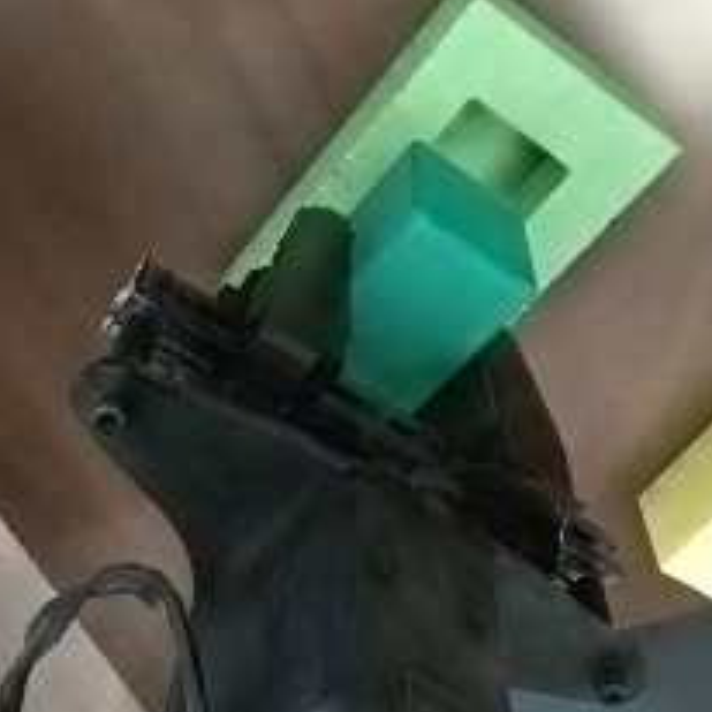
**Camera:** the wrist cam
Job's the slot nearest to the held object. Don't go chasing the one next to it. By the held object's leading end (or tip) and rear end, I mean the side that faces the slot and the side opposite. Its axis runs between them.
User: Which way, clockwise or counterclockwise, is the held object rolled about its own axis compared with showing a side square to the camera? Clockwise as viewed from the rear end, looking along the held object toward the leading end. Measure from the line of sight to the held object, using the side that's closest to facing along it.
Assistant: clockwise
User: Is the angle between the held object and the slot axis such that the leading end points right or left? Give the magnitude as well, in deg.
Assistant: 1° right
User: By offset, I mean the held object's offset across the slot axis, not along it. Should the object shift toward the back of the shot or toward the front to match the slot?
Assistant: Toward the back
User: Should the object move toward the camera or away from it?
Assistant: away
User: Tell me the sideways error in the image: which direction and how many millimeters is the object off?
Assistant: Left, 13.1 mm
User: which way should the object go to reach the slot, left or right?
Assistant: right
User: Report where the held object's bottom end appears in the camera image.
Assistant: (382, 270)
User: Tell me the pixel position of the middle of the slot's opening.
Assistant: (438, 227)
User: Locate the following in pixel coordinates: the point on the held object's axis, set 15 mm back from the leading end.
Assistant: (380, 311)
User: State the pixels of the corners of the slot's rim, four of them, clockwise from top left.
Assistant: (472, 95), (573, 170), (409, 345), (313, 281)
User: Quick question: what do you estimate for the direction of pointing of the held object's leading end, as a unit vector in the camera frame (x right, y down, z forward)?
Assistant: [0.07, -0.46, 0.88]
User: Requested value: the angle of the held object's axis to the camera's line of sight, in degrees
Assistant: 34
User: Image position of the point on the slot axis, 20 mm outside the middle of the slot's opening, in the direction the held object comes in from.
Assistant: (442, 269)
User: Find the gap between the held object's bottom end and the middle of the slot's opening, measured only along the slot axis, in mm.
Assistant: 22.7
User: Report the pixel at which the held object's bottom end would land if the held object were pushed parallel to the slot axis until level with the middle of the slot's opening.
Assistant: (383, 222)
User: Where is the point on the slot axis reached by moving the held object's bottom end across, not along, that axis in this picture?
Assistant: (442, 276)
